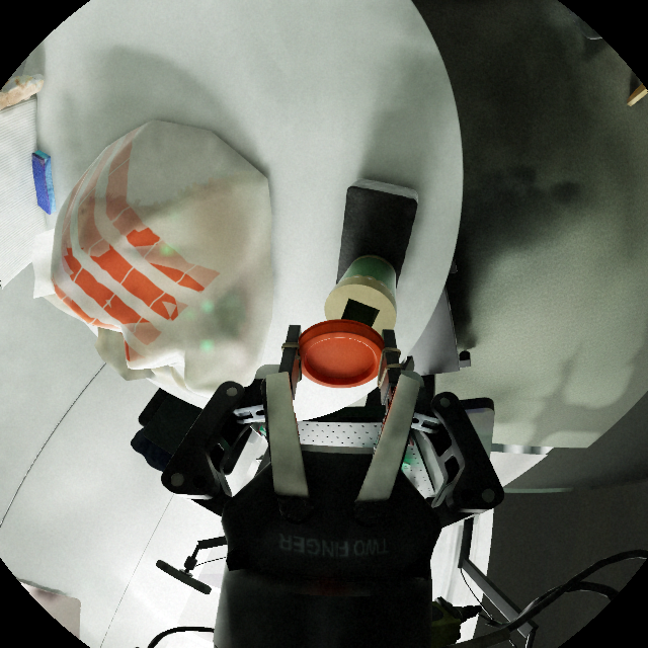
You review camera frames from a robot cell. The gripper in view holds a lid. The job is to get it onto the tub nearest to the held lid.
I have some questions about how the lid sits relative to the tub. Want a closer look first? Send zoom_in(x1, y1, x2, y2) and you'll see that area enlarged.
zoom_in(250, 260, 420, 430)
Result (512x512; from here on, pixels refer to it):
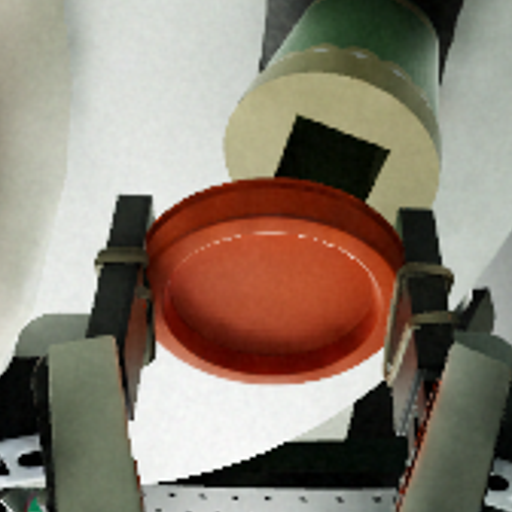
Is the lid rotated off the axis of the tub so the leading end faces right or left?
left
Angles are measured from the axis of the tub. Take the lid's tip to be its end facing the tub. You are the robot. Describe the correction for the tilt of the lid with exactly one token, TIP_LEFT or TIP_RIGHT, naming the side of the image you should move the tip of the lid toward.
TIP_RIGHT
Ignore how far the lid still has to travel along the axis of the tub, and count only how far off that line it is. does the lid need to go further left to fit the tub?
no
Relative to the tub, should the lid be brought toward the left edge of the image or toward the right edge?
It should be brought toward the right edge.
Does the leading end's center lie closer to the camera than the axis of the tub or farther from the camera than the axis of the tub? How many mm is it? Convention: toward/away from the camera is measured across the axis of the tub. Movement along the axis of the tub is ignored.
farther, 6 mm
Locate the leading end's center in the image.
(271, 280)
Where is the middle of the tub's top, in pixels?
(329, 167)
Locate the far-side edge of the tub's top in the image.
(303, 242)
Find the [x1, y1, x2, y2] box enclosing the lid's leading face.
[135, 176, 409, 362]
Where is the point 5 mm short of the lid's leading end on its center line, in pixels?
(271, 301)
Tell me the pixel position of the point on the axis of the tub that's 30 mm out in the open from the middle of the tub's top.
(296, 269)
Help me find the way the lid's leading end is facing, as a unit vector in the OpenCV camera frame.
[0.06, -0.67, 0.74]
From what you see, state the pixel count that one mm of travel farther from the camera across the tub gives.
3.7
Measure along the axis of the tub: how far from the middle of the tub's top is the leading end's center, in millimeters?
30 mm
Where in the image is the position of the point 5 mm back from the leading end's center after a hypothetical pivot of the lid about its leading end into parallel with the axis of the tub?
(265, 300)
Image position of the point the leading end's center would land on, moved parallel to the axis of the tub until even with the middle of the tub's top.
(306, 181)
